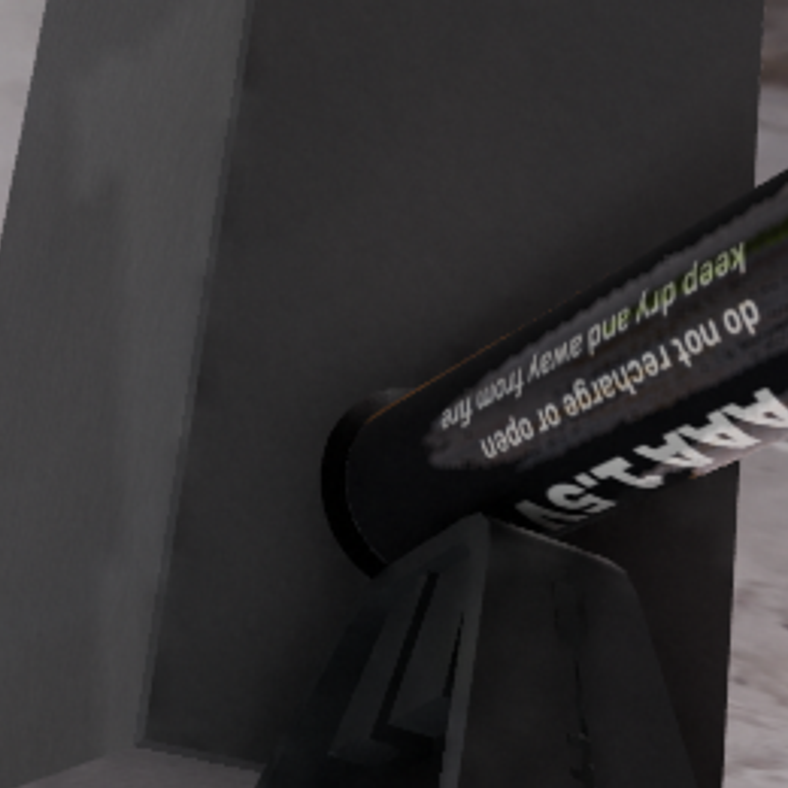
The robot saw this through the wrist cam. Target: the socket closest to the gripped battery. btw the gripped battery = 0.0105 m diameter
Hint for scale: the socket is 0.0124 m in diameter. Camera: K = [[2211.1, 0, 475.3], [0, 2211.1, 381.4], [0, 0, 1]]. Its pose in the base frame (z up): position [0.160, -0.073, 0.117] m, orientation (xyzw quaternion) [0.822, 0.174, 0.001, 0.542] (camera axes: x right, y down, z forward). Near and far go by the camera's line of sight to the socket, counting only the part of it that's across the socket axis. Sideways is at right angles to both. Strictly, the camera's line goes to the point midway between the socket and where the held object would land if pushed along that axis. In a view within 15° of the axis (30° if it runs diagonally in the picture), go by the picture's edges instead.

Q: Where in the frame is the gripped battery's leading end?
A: [412, 498]

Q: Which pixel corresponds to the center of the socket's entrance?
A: [416, 491]

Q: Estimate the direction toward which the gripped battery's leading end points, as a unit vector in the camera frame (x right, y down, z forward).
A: [-0.50, 0.29, 0.82]

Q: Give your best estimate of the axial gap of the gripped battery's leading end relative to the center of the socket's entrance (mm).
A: 1.8 mm

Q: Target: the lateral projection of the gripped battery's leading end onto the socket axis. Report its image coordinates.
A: [432, 484]

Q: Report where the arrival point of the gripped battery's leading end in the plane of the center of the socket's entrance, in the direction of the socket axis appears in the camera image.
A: [397, 505]

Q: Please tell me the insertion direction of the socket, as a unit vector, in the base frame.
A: [-0.25, -0.97, 0.00]

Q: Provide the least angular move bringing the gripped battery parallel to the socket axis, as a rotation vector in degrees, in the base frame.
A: [0, 0, -1]

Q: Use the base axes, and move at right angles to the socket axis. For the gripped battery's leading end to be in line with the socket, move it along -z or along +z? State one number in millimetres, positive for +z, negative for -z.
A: -1.3

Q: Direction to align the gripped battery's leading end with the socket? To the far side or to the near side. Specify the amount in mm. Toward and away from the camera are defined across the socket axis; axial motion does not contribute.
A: Far side, 1.6 mm

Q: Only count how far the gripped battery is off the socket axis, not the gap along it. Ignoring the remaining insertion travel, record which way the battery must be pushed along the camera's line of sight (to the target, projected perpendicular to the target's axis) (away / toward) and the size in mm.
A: Away, 1.6 mm
